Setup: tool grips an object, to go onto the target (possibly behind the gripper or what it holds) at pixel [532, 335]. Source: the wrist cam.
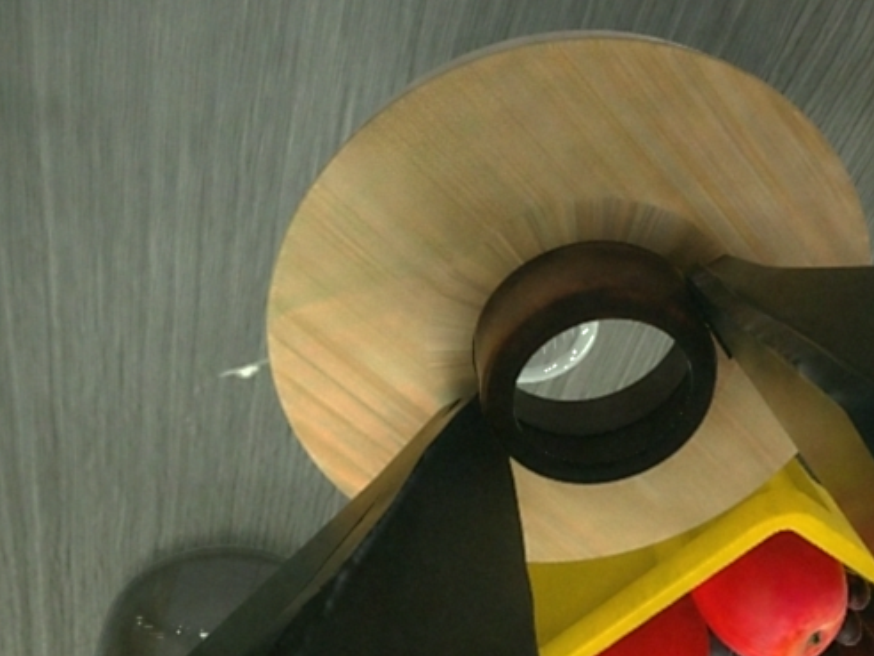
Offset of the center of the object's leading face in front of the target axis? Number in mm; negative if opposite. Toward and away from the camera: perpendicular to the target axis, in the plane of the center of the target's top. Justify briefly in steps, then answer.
Leading end at (582, 312), target at (532, 335)
Gap along the axis ≈ 11.1 mm
Pushed straight on, it lands at (573, 281)
Its miss has a component of 42.4 px toward the viewer
Scale that way ≈ 3.19 px/mm
Offset = 42.4 / 3.19 = 13.3 mm
Answer: +13.3
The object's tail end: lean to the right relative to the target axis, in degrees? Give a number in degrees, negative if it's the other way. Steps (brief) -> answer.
Leading end at (582, 312)
20 mm back along its center line: (598, 371)
If it were straight, that would be at (602, 381)
The difference has a component of 2.4 px to the left
At about 5.3 px/mm, that's 2.4 / 5.3 = 0.5 mm
Its tail end leans asin(0.5 / 20) = 1° that way, so its leading end points to the right
Answer: -1
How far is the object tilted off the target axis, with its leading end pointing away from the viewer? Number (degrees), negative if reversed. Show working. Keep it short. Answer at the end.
If it were straight, the object would be seen about 42° from end-on
It's seen about 34° from end-on
Its tail end leans 42 - 34 = 8° toward the viewer, so its leading end points away from the viewer
Answer: +8
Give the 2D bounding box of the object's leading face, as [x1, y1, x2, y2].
[287, 31, 839, 517]
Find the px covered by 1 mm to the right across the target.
4.1
